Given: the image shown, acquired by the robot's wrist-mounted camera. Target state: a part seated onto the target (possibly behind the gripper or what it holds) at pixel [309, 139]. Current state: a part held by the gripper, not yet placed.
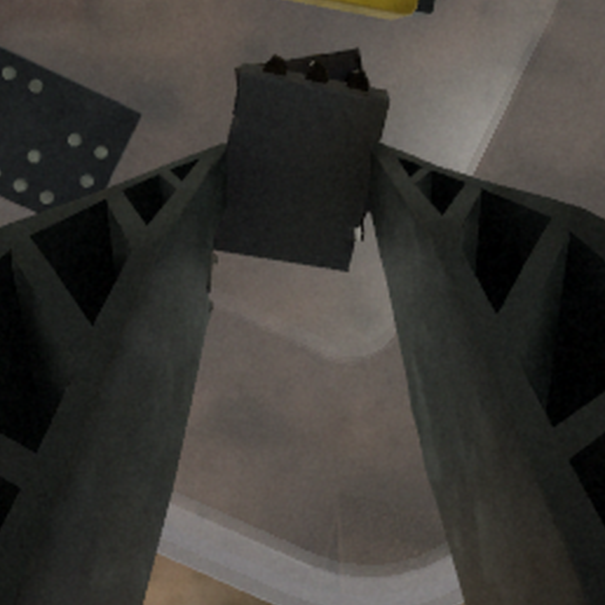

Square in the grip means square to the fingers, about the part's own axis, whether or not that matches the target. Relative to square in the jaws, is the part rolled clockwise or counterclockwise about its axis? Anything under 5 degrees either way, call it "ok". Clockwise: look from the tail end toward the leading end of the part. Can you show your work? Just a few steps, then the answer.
Across its leading end, its midline runs from (226,149) to (365,174)
Square in the fingers, that would run from (225,163) to (367,160)
So it's rolled about 12° clockwise
Answer: Clockwise

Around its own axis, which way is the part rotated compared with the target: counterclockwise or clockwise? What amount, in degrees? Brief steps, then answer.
Across its leading end, its midline runs from (226,149) to (365,174)
Matched to the target, that would run from (226,172) to (366,151)
So it's rolled about 20° clockwise
Answer: Clockwise, 20 degrees

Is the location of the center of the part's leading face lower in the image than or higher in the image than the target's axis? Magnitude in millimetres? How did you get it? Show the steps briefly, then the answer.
Leading end at (296,162), target at (309,139)
Gap along the axis ≈ 12.0 mm
Pushed straight on, it lands at (298,149)
Its miss has a component of 9.9 px toward the bottom of the picture
Scale that way ≈ 6.47 px/mm
Offset = 9.9 / 6.47 = 1.5 mm
Answer: Lower, 1.5 mm

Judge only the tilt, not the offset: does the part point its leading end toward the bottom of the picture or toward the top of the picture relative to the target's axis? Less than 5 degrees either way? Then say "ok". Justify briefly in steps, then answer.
Leading end at (296,162)
10 mm back along its center line: (296,195)
If it were straight, that would be at (295,175)
The difference has a component of 20.7 px toward the bottom of the picture
At about 8.0 px/mm, that's 20.7 / 8.0 = 2.6 mm
Its tail end leans asin(2.6 / 10) = 15° that way, so its leading end points toward the top of the picture
Answer: Up

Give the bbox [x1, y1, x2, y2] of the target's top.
[232, 47, 385, 232]

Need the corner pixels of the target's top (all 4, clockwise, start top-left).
(232,66), (360,47), (385,211), (259,232)

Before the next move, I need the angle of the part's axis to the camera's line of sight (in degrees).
24 degrees

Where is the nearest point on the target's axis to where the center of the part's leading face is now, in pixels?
(309,151)

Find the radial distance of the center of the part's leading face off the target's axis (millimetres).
2.4 mm
